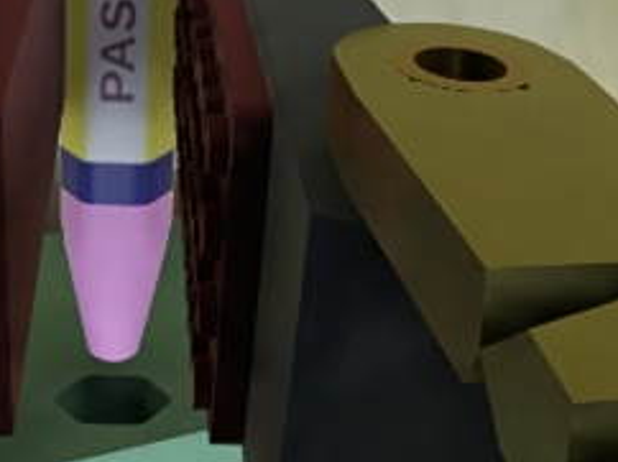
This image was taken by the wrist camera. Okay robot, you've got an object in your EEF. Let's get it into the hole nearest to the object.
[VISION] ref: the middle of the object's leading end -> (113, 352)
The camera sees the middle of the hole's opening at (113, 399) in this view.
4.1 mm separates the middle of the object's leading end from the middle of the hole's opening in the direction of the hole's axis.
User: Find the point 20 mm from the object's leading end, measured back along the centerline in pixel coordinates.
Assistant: (116, 180)

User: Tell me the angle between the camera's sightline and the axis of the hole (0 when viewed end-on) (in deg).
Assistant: 62

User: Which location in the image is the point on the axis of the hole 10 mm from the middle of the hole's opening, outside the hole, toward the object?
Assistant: (113, 314)

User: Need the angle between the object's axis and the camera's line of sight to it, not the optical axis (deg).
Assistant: 60

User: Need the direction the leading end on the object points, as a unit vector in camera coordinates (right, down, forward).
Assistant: [-0.01, 0.95, 0.31]

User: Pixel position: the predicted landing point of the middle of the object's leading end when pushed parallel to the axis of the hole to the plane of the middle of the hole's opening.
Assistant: (112, 386)

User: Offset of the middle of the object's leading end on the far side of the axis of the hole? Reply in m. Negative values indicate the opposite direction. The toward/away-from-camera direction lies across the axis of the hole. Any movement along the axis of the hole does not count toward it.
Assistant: 0.003

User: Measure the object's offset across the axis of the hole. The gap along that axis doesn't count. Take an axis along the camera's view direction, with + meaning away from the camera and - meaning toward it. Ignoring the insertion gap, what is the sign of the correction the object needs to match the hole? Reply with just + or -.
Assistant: -

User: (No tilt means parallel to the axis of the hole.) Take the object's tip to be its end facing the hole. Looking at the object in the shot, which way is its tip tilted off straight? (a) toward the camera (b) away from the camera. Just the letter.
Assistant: b
